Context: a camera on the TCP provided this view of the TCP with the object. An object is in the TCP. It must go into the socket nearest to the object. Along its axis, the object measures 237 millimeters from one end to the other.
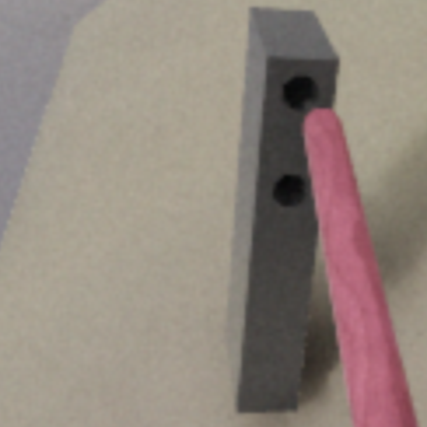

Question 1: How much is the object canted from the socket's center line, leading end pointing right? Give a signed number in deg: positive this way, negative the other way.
5

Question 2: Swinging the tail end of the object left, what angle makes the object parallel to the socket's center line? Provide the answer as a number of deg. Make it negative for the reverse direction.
-5

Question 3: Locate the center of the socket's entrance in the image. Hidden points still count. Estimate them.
(300,93)

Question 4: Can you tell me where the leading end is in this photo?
(319,113)

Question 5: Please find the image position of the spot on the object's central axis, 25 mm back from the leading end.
(329,159)

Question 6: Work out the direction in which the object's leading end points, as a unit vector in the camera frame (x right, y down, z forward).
[-0.13, -0.48, 0.87]

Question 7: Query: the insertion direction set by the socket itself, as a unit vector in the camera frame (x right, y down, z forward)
[-0.21, -0.46, 0.86]

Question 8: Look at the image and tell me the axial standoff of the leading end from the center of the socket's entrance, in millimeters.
14.3

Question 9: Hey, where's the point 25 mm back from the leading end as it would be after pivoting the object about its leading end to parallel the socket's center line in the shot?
(338,156)

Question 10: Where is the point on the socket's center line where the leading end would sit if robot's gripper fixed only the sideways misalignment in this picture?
(309,115)

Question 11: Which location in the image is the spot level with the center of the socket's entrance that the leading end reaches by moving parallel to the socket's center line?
(310,92)

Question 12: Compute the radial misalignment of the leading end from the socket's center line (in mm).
2.7
